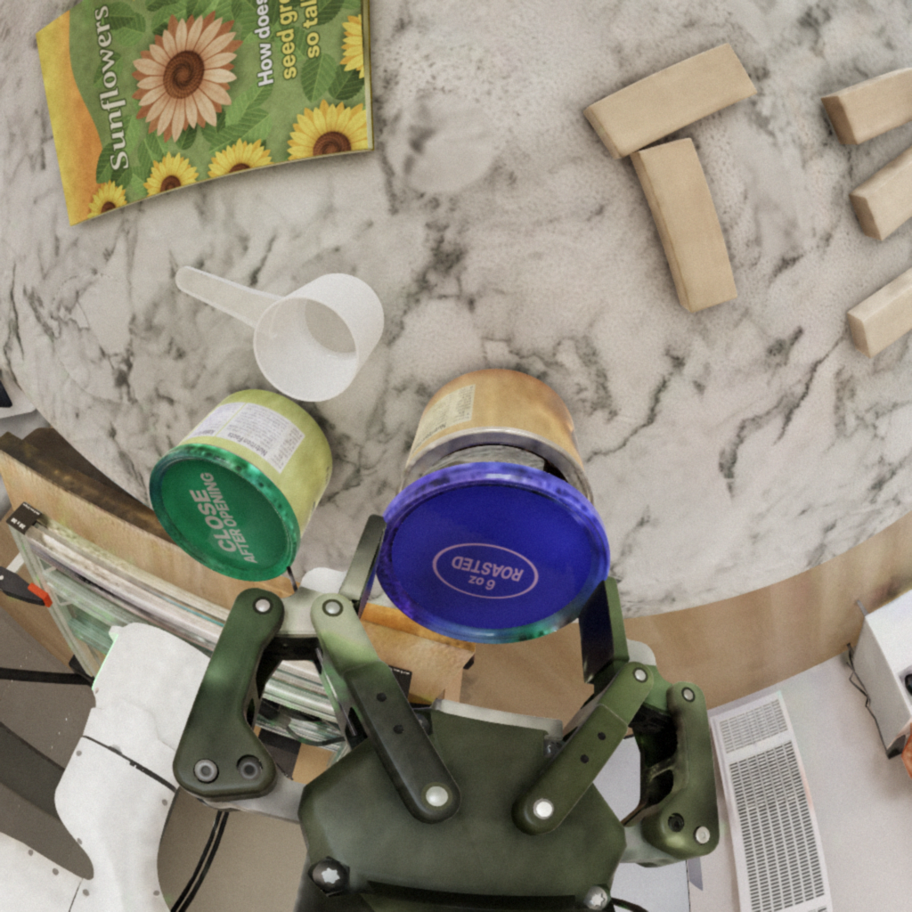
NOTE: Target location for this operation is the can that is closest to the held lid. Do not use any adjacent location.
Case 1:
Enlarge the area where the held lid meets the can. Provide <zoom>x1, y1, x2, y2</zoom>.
<zoom>310, 300, 680, 670</zoom>
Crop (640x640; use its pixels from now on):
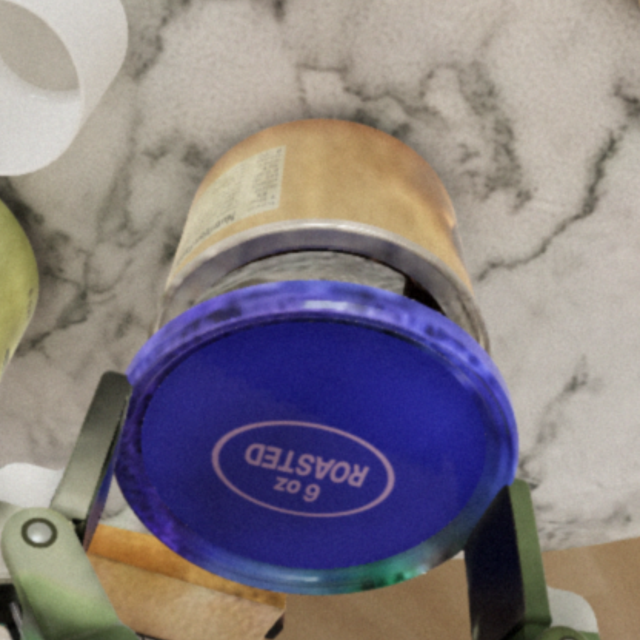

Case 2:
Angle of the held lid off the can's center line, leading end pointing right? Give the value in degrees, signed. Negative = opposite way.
0

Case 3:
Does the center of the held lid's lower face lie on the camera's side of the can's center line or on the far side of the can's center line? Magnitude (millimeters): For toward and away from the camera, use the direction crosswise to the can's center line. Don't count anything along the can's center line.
camera's side, 4 mm

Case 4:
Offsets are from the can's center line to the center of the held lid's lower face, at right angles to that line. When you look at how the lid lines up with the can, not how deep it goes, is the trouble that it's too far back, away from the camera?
No

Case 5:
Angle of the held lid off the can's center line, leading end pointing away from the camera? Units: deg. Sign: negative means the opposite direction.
3

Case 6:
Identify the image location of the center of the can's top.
(317, 375)

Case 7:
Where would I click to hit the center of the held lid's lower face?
(313, 451)

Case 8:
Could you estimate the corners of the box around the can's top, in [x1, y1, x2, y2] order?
[146, 225, 489, 490]

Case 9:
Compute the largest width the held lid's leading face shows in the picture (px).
401 px

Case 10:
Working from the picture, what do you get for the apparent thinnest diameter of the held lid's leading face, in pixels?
294 px

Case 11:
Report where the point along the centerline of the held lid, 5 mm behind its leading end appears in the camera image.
(312, 467)

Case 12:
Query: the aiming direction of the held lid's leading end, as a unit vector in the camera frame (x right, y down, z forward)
[0.10, -0.51, 0.85]

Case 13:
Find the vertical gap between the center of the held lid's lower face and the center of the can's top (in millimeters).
30 mm

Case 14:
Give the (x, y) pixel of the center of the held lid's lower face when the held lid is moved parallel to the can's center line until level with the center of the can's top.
(316, 362)

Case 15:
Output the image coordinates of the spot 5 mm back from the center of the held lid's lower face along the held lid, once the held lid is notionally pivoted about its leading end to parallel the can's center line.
(312, 468)

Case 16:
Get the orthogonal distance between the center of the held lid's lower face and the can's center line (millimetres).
4 mm
